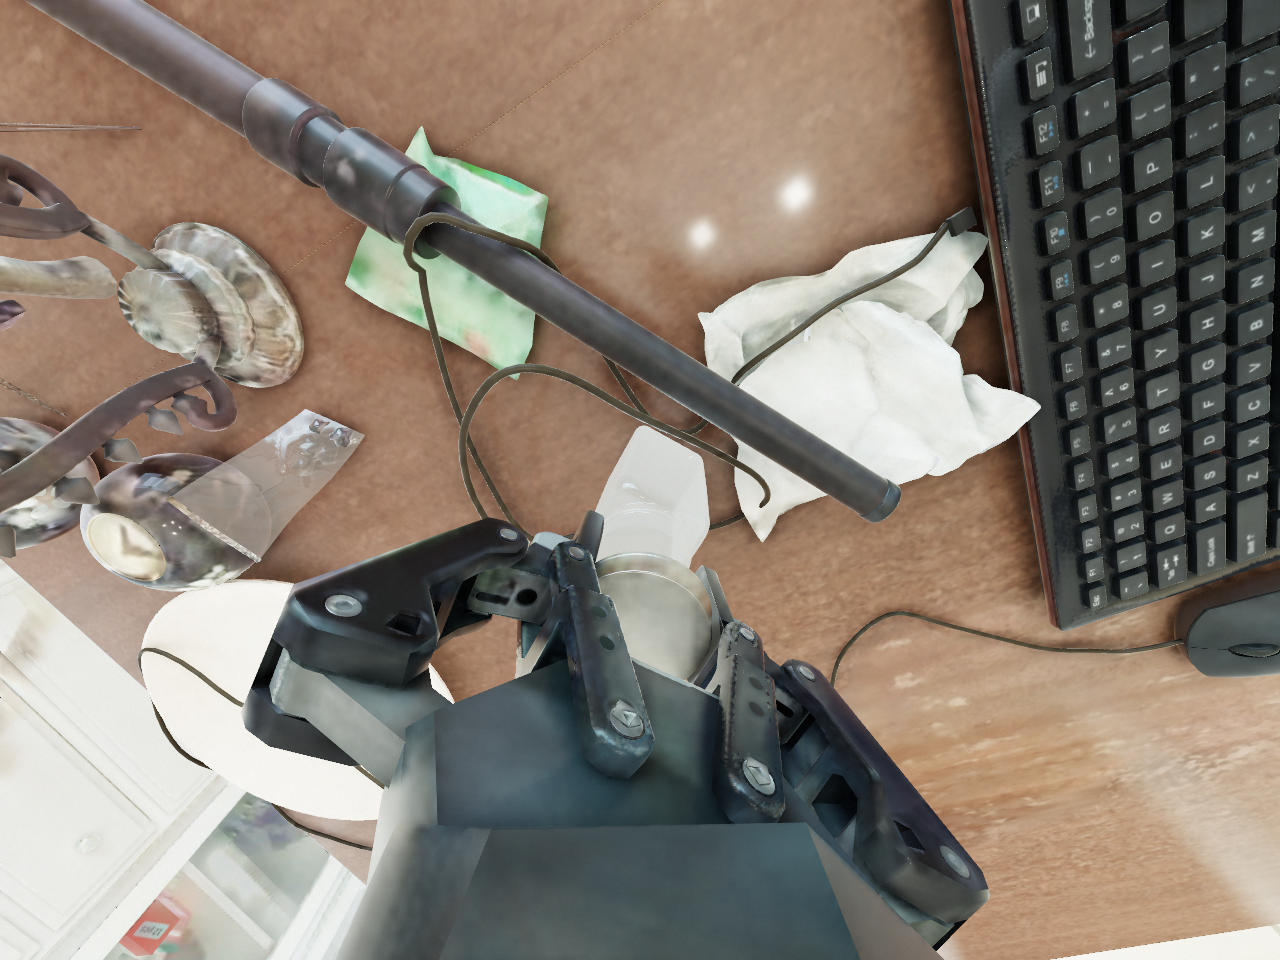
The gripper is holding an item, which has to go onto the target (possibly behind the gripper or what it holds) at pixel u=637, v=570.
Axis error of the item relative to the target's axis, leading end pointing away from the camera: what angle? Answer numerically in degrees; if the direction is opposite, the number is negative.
1.8
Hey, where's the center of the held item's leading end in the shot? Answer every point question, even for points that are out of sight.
(638, 613)
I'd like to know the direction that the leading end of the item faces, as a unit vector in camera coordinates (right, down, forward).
[0.05, -0.35, 0.94]
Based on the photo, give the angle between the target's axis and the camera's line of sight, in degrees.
33.3
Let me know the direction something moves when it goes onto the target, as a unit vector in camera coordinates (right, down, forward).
[0.07, -0.37, 0.92]
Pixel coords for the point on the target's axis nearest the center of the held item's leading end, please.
(632, 612)
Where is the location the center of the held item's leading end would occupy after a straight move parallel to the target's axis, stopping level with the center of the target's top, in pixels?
(643, 571)
